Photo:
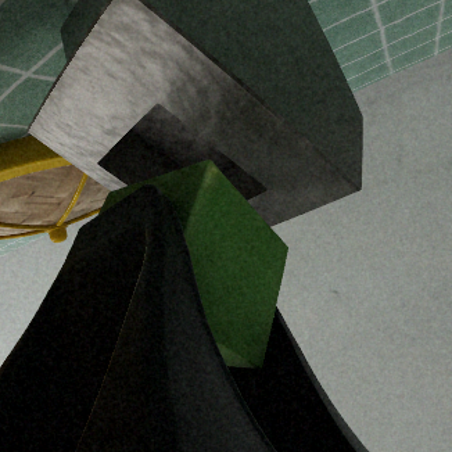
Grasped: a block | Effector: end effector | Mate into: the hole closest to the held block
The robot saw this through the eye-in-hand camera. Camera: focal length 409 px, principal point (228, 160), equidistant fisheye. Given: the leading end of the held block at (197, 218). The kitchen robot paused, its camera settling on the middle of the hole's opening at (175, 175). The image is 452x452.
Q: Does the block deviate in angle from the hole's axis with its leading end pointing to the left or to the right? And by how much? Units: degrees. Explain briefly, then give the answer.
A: Leading end at (197, 218)
10 mm back along its center line: (185, 252)
If it were straight, that would be at (185, 252)
The difference has a component of 0.6 px to the left
At about 4.24 px/mm, that's 0.6 / 4.24 = 0.1 mm
Its rear end leans asin(0.1 / 10) = 1° that way, so its leading end points to the right
Final answer: 1° right
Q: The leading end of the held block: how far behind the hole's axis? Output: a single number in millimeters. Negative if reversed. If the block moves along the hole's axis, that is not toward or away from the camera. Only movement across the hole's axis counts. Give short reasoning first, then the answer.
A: Leading end at (197, 218), hole at (175, 175)
Gap along the axis ≈ 14.5 mm
Pushed straight in, it lands at (212, 174)
Its miss has a component of 13.9 px toward the viewer
Scale that way ≈ 2.16 px/mm
Offset = 13.9 / 2.16 = 6.4 mm
Final answer: -6.4
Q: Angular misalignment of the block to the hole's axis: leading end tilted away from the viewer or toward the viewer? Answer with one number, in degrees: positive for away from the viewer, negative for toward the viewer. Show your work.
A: Leading end at (197, 218)
10 mm back along its center line: (185, 252)
If it were straight, that would be at (185, 252)
The difference has a component of 0.3 px toward the viewer
At about 1.85 px/mm, that's 0.3 / 1.85 = 0.2 mm
Its rear end leans asin(0.2 / 10) = 1° that way, so its leading end points away from the viewer
Final answer: 1
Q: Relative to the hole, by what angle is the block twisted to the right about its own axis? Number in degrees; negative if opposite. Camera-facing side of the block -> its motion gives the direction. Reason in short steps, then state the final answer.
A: Across its leading end, its midline runs from (153, 174) to (235, 254)
Matched to the hole, that would run from (142, 179) to (246, 252)
So it's rolled about 14° to the right
Final answer: 14
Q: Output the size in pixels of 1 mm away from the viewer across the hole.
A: 2.1
